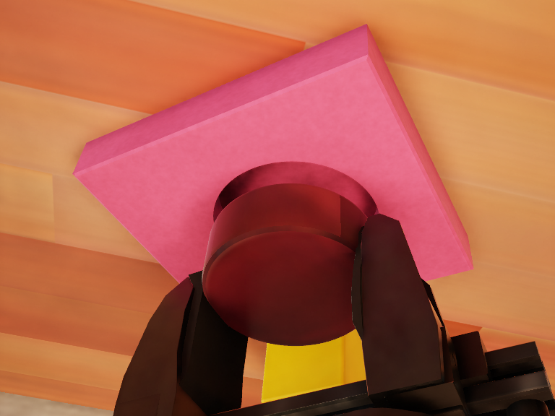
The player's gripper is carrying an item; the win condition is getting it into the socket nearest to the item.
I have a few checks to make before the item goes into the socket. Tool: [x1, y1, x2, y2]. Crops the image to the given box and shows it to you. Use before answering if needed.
[170, 60, 450, 340]
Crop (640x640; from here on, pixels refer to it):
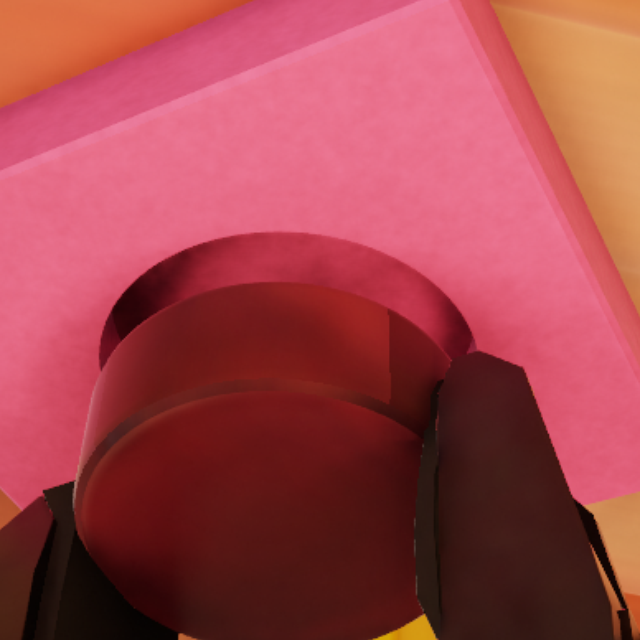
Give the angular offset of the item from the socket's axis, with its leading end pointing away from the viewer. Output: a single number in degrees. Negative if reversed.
4.1
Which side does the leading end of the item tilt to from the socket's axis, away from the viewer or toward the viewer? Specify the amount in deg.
away, 4.1°
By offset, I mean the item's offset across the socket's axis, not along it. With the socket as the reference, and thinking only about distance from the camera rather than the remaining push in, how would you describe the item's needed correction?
Further from the camera
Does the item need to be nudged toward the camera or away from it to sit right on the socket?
Away from it
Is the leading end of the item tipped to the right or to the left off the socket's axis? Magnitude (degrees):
left, 1.0°
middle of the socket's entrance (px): (287, 375)
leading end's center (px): (281, 421)
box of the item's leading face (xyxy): [93, 275, 471, 545]
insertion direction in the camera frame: [0.07, -0.71, 0.70]
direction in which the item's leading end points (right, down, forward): [0.05, -0.66, 0.75]
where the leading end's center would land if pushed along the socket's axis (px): (285, 364)
